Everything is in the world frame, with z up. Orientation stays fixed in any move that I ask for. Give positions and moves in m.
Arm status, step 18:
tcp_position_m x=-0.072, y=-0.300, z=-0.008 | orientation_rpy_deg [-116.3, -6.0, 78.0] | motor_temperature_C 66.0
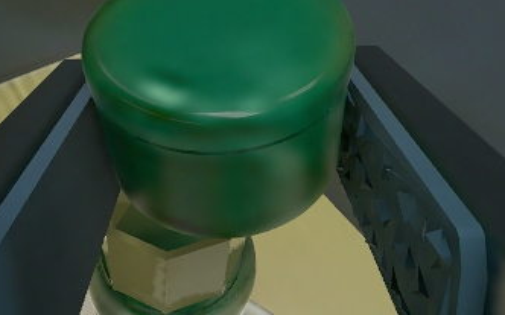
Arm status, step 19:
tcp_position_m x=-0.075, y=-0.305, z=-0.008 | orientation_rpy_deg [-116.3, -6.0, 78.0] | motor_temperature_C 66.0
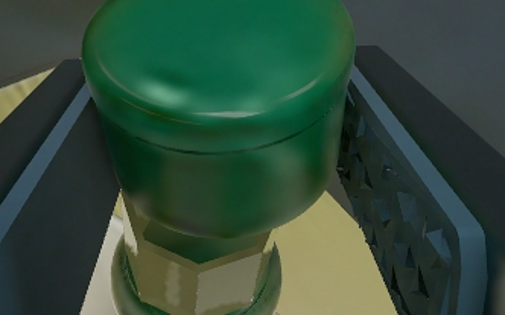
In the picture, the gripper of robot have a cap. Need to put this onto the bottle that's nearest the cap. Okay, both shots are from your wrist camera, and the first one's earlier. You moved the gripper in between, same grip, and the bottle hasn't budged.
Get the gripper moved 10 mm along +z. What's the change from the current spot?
x=0.000, y=0.000, z=0.010
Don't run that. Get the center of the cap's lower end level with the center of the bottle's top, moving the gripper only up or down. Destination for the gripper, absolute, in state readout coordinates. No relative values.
x=-0.075, y=-0.305, z=-0.025
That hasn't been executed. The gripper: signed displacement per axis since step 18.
x=-0.003, y=-0.005, z=0.000
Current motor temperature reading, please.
66.0 C
